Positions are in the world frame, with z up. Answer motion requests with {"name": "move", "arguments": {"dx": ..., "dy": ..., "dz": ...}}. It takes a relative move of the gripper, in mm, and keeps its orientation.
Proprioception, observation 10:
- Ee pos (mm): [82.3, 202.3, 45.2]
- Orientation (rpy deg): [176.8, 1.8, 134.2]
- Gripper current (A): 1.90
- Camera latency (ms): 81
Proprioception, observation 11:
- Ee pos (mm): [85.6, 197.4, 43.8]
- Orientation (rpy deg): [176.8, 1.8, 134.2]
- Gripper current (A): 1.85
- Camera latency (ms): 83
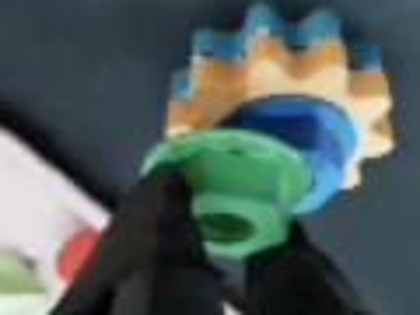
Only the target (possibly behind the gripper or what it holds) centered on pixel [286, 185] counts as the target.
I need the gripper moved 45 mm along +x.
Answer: {"name": "move", "arguments": {"dx": 45.0, "dy": 0.0, "dz": 0.0}}

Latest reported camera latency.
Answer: 83 ms

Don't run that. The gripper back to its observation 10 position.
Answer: {"name": "move", "arguments": {"dx": -3.3, "dy": 4.9, "dz": 1.4}}
